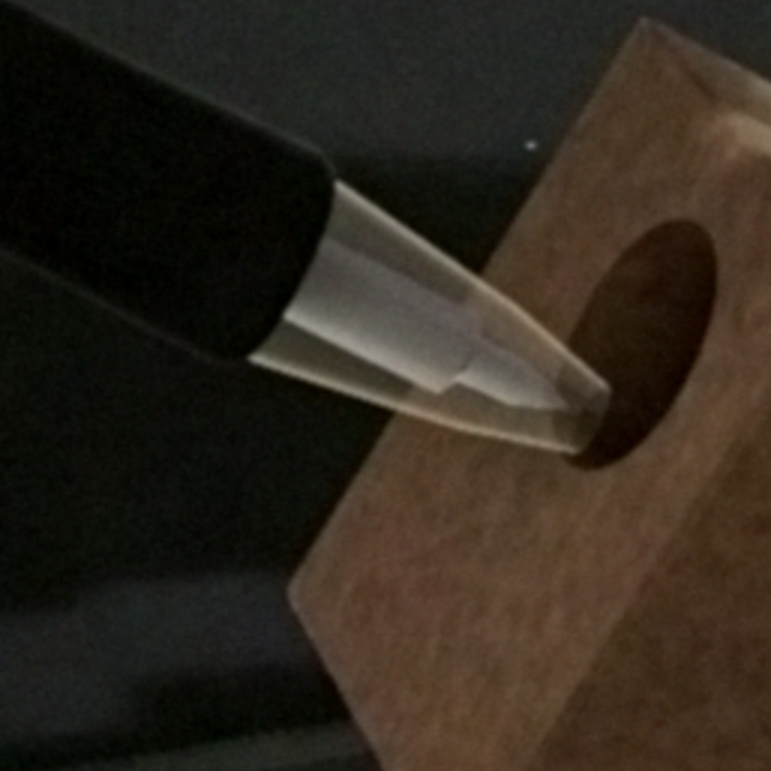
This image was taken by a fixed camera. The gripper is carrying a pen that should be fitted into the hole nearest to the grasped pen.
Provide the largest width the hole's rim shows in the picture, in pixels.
275 px
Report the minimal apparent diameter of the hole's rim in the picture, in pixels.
125 px
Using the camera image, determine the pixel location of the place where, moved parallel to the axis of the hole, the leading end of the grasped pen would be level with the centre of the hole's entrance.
[614, 430]
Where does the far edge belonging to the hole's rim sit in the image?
[578, 318]
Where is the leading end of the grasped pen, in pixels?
[590, 419]
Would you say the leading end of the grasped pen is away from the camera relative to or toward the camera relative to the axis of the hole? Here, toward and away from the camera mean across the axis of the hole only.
toward
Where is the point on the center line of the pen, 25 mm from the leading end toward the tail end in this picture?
[131, 190]
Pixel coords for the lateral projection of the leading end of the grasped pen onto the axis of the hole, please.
[610, 332]
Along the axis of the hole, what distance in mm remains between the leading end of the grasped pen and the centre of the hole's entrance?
1.4 mm
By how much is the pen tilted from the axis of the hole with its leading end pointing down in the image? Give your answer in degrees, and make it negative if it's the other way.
0.7
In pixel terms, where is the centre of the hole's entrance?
[634, 344]
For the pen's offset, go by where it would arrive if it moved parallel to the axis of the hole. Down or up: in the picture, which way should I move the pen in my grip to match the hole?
up
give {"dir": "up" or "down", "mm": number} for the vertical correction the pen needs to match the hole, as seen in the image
{"dir": "up", "mm": 4.2}
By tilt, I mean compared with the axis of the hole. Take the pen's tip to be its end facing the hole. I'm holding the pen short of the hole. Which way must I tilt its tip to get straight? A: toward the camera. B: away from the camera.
B
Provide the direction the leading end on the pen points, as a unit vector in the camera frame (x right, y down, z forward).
[0.83, 0.41, 0.38]
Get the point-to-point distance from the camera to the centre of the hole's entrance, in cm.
26.2 cm
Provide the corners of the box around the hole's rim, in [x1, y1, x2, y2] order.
[552, 217, 717, 471]
